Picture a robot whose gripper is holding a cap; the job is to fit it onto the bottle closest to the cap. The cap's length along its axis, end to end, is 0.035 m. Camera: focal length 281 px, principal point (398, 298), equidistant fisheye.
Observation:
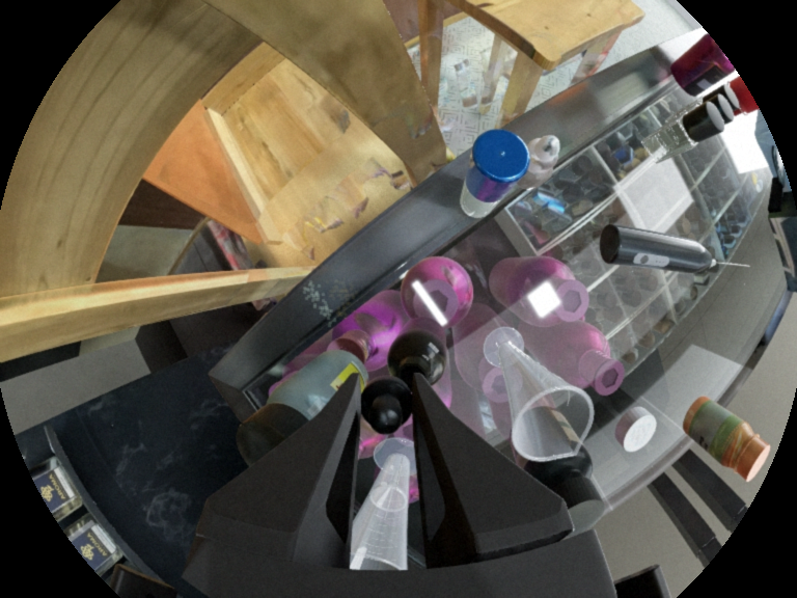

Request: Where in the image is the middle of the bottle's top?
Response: (411, 378)

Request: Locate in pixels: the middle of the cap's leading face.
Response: (386, 398)

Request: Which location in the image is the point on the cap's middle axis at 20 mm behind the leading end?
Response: (385, 410)

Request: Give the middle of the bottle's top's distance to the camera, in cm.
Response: 14.3 cm

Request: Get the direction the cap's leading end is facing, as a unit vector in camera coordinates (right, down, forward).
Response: [-0.03, 0.12, 0.99]

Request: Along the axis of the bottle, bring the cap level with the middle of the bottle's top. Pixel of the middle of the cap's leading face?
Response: (394, 381)

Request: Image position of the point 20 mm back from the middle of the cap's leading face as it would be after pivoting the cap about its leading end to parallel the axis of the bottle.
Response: (376, 422)

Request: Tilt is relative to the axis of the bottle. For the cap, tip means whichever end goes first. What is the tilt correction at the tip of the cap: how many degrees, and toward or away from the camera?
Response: 16.8° toward the camera

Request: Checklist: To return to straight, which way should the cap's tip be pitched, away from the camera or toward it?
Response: The tip should be pitched 16.8° toward the camera.

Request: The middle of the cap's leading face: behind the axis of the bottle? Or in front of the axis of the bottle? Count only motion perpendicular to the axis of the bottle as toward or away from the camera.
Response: behind

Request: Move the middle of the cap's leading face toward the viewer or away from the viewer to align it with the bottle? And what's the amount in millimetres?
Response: 4.7 mm toward

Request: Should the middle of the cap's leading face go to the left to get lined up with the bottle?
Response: no

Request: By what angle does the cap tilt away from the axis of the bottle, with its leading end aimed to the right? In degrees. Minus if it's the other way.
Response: -5.5

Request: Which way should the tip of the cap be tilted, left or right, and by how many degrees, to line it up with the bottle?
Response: Right, 5.5 degrees
